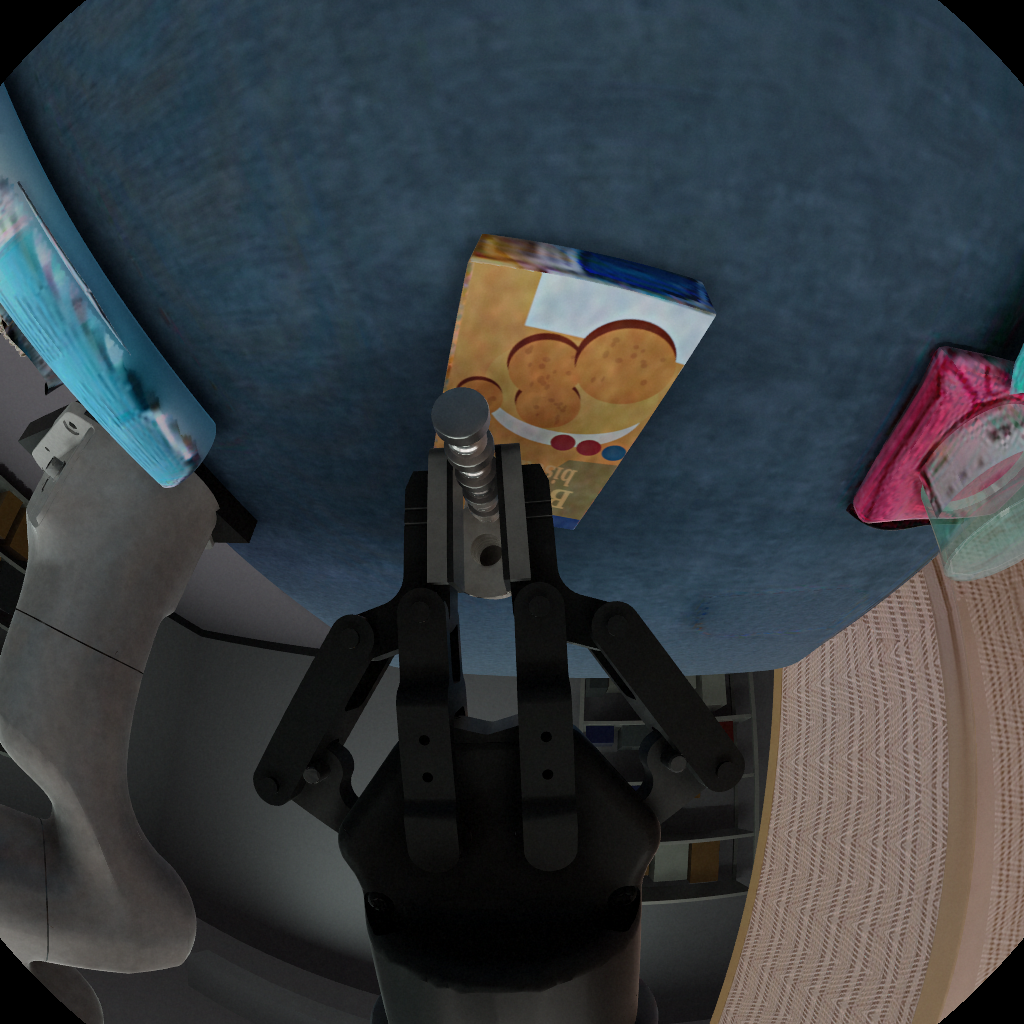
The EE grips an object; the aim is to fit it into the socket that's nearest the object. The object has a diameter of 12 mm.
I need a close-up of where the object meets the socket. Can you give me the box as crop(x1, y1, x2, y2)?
crop(450, 480, 580, 610)
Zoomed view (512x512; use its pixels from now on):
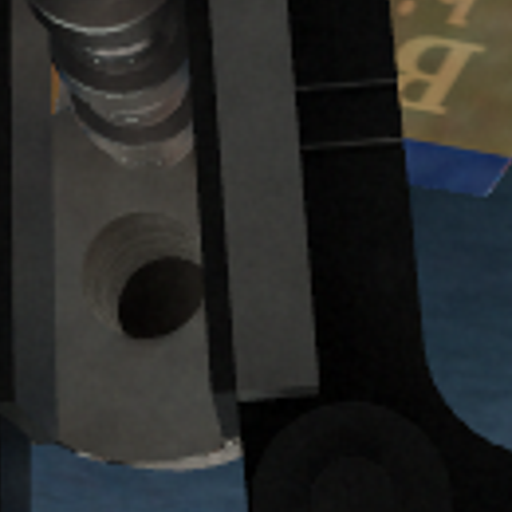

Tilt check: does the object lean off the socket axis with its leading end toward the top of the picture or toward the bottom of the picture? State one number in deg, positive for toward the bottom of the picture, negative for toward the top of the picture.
3

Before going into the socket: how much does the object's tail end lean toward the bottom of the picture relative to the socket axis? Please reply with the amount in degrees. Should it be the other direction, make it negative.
-3
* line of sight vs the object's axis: 15 degrees
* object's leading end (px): (150, 128)
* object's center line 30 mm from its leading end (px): (123, 32)
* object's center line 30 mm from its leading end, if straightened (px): (117, 52)

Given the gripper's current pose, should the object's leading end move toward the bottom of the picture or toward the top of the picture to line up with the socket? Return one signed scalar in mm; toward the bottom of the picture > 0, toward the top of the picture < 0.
11.2
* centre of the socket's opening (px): (144, 274)
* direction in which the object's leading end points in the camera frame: [0.02, 0.25, 0.97]

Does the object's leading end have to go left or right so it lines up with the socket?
left

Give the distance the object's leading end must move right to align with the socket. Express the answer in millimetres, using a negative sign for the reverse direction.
-2.5

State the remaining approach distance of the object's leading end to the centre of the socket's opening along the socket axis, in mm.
Can't tell exactly when looking along the axis: roughly 12 to 32 mm. A side view would help.
